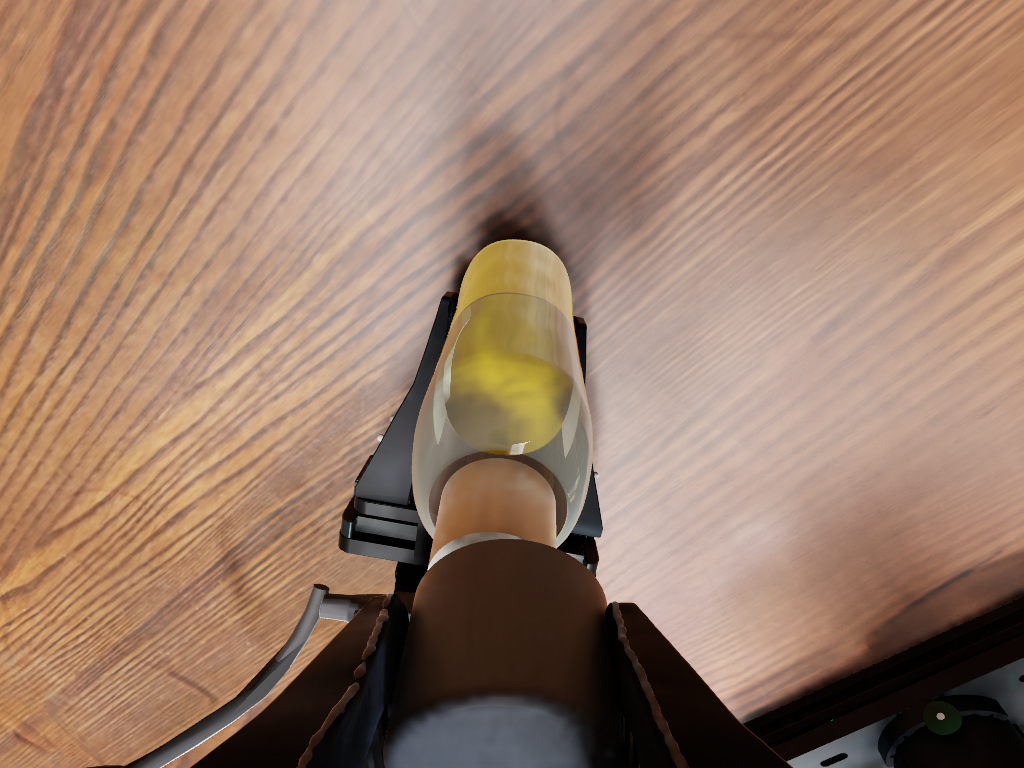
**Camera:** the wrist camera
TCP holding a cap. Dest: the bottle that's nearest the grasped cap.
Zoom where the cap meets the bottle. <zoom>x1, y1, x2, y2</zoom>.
<zoom>340, 268, 840, 768</zoom>
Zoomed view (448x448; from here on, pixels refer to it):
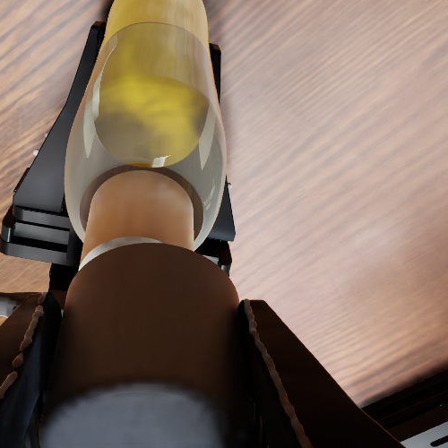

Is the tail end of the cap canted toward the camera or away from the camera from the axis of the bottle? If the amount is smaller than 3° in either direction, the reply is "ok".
ok

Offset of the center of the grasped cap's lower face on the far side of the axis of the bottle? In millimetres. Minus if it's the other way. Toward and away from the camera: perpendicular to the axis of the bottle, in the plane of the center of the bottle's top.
-11.3

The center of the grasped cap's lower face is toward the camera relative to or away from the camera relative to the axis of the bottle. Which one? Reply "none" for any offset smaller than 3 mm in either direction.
toward

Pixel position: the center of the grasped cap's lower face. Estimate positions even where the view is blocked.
[152, 310]

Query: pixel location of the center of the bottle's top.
[135, 285]

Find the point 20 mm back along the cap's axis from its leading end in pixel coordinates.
[148, 413]

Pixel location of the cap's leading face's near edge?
[157, 242]

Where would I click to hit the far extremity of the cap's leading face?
[148, 369]

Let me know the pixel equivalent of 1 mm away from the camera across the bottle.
3.3

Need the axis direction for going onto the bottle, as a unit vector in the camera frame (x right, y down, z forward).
[0.03, -0.45, 0.89]

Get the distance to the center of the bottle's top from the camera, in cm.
12.8 cm

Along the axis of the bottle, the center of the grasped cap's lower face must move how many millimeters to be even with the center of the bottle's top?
16.9 mm

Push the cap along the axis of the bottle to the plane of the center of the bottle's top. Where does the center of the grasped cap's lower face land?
[155, 247]

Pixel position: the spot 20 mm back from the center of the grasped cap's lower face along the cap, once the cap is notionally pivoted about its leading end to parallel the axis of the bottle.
[147, 414]

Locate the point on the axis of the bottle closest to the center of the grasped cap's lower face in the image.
[130, 350]
